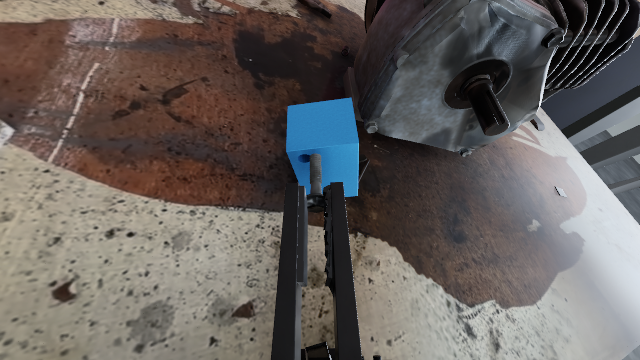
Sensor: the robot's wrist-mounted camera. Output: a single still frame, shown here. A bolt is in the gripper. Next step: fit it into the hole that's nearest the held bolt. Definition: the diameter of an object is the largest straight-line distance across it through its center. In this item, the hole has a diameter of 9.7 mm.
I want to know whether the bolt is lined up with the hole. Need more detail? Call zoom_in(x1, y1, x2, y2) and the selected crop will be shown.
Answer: zoom_in(270, 120, 370, 220)
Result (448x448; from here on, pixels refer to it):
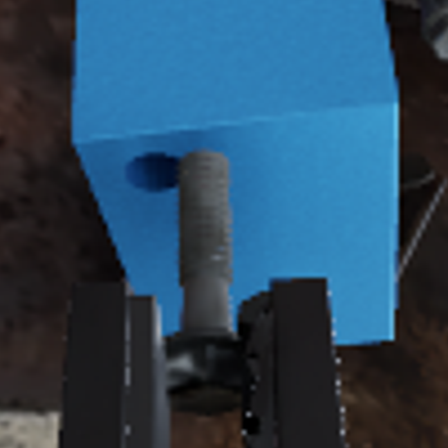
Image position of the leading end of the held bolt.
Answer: (203, 164)
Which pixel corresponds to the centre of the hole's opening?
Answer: (155, 172)
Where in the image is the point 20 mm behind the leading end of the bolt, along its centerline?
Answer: (205, 285)
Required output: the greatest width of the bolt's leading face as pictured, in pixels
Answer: 53
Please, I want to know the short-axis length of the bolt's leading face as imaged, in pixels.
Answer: 29
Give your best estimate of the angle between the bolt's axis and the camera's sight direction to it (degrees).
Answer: 57
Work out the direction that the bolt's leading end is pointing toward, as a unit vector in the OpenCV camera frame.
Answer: [-0.02, -0.88, 0.47]
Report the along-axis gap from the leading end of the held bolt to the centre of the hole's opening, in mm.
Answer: 1.8
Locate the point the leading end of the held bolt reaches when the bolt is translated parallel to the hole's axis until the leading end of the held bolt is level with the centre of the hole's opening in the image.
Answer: (203, 155)
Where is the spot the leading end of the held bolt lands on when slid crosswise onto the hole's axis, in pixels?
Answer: (156, 182)
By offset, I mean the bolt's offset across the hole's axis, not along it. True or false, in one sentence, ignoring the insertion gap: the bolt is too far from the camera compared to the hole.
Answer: False, it is not too far from the camera.
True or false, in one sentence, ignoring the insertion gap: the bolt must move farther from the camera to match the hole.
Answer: True, it must move farther from the camera.
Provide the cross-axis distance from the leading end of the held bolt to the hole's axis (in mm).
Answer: 8.3
